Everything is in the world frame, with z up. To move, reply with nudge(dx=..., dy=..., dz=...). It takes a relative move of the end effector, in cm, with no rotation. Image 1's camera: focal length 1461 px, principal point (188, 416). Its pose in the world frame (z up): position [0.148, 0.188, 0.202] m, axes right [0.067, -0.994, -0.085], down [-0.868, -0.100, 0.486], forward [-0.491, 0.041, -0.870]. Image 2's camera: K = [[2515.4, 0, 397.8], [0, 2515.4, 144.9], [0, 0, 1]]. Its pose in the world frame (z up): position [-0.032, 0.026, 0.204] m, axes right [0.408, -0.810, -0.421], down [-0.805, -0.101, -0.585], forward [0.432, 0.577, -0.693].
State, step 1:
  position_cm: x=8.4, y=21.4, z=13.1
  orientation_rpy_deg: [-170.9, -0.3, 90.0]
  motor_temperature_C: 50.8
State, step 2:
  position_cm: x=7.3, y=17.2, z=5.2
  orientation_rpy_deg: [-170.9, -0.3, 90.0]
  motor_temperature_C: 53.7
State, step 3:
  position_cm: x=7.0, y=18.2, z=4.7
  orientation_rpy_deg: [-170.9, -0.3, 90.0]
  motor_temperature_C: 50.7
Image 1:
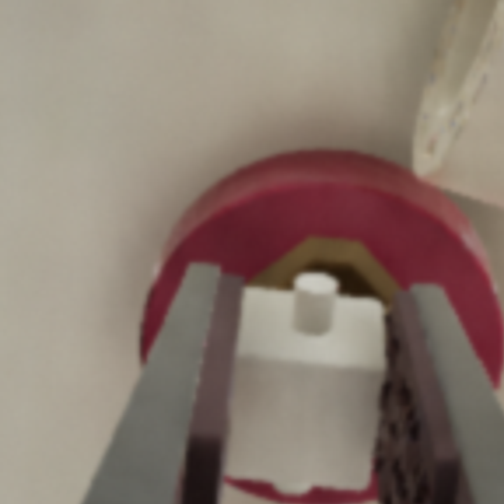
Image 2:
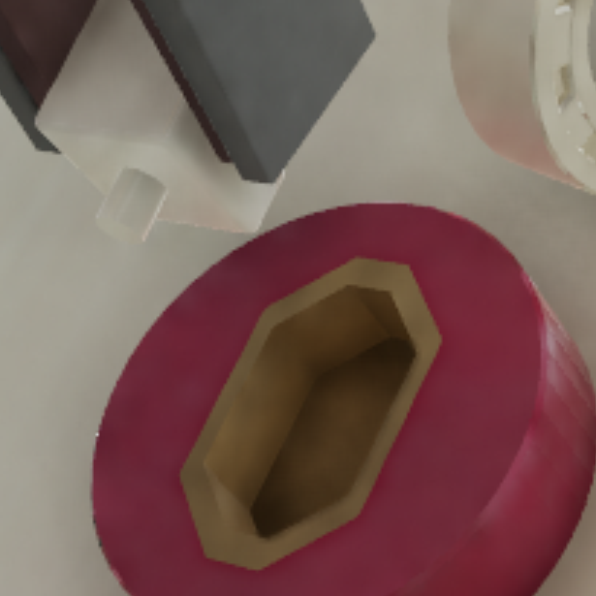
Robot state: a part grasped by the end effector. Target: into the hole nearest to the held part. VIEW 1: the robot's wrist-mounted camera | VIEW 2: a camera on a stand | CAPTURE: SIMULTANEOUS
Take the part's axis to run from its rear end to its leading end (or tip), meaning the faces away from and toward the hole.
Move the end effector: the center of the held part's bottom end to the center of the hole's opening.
nudge(dx=-1.3, dy=-0.3, dz=-2.6)
